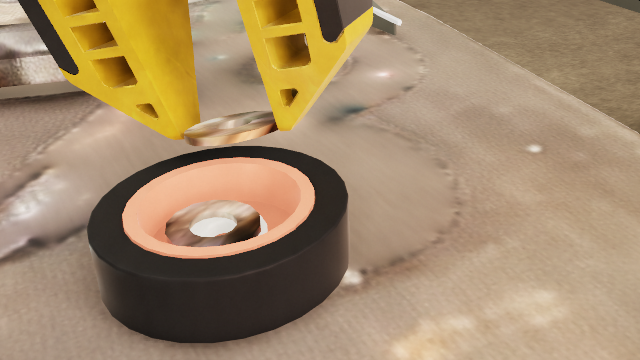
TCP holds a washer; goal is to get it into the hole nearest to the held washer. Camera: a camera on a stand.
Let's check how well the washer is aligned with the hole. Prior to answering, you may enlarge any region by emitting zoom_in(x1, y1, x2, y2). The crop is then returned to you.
zoom_in(110, 30, 440, 360)
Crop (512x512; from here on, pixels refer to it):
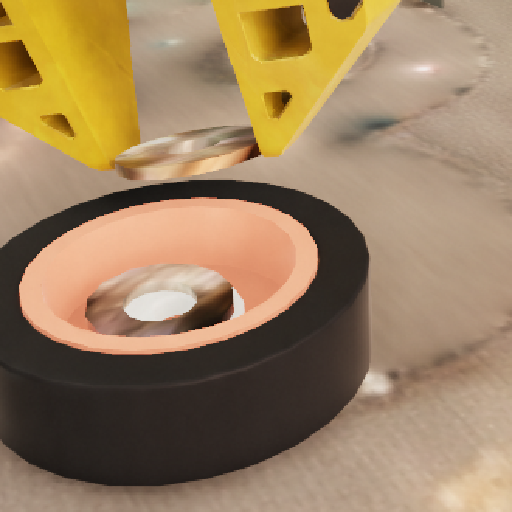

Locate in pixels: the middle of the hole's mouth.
(170, 265)

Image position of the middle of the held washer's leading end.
(194, 157)

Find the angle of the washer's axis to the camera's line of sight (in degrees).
78

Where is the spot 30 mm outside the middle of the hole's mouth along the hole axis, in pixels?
(150, 109)

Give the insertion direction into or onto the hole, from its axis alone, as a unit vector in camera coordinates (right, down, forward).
[0.04, 0.87, 0.49]

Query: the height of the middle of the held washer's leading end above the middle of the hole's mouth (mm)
10.1

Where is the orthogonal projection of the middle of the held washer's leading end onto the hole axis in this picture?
(164, 215)

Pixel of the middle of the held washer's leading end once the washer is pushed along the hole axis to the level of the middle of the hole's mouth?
(199, 204)

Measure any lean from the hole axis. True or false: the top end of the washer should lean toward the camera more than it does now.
True

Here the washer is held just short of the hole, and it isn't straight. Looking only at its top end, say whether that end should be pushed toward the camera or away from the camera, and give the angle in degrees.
Toward the camera, 13°

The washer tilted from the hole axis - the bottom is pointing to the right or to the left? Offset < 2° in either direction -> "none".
Right

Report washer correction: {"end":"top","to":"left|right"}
{"end":"top","to":"right"}

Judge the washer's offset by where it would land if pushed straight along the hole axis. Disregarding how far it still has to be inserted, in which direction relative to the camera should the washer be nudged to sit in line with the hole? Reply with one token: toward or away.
toward
